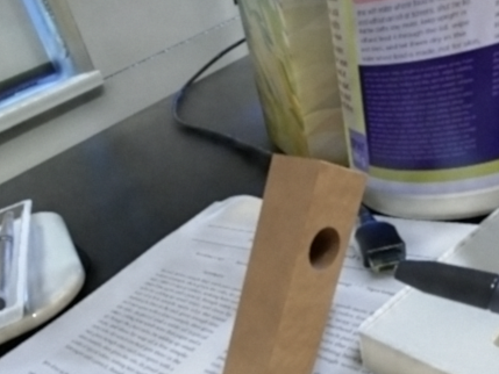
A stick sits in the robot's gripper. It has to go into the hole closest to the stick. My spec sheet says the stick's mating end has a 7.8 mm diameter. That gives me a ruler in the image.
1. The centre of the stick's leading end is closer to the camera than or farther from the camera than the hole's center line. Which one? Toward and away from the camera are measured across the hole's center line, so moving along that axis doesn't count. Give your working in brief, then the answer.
Leading end at [394, 268], hole at [324, 249]
Gap along the axis ≈ 29.8 mm
Pushed straight in, it lands at [303, 240]
Its miss has a component of 22.7 px closer to the camera
Scale that way ≈ 2.28 px/mm
Offset = 22.7 / 2.28 = 10.0 mm
So: Closer
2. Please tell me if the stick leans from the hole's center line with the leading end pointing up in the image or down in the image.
Down
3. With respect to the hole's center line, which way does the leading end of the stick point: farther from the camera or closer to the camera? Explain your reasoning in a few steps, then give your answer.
If it were straight, the stick would be seen about 59° from end-on
It's seen about 72° from end-on
Its back end leans 72 - 59 = 13° farther from the camera, so its leading end points closer to the camera
So: Closer
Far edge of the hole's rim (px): [338, 253]
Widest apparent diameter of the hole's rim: 46 px
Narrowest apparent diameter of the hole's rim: 29 px
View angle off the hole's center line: 51°
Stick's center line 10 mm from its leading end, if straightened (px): [433, 280]
